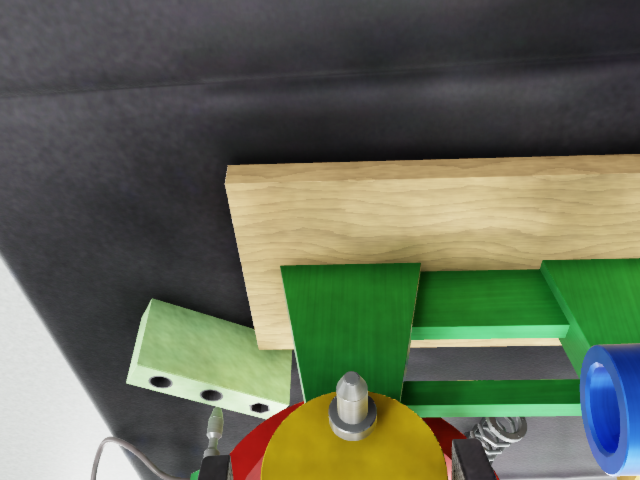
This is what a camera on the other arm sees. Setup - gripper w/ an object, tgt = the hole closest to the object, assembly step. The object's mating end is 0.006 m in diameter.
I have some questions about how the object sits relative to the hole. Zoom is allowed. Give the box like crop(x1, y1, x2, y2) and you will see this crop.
crop(180, 360, 280, 460)
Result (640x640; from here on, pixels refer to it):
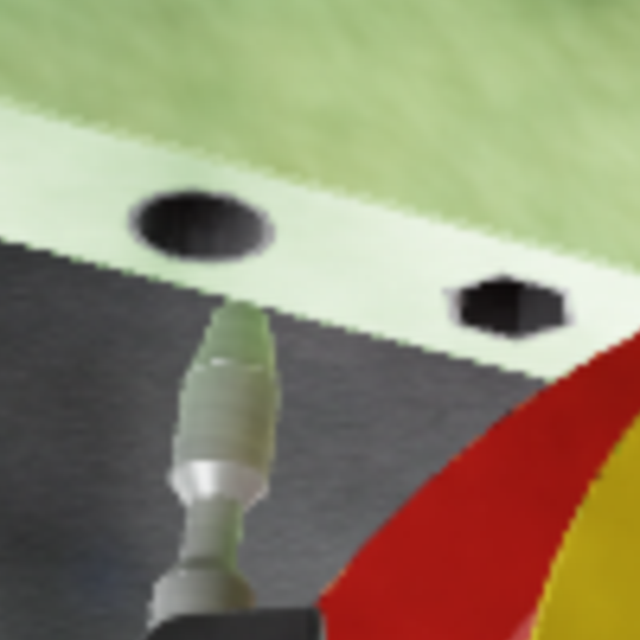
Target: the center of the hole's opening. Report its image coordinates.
(200, 227)
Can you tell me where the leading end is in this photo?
(241, 311)
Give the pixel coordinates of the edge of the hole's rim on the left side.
(135, 220)
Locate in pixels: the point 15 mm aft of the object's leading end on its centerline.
(212, 533)
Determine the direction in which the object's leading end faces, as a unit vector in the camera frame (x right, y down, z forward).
[0.02, -0.74, 0.67]
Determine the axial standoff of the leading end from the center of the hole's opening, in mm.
6.0 mm
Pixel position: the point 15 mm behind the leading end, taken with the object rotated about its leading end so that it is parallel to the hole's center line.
(212, 532)
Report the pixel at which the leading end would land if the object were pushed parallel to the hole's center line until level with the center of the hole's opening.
(252, 226)
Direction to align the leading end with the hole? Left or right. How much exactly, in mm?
left, 3.3 mm
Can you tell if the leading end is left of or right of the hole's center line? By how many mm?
right, 3.3 mm
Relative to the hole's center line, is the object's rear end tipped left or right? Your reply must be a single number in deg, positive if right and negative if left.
0.0
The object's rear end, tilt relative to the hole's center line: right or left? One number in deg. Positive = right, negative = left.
0.0
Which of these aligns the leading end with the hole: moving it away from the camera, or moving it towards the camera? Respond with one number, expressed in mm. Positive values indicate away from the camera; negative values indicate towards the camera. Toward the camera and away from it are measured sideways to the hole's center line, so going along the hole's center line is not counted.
0.7
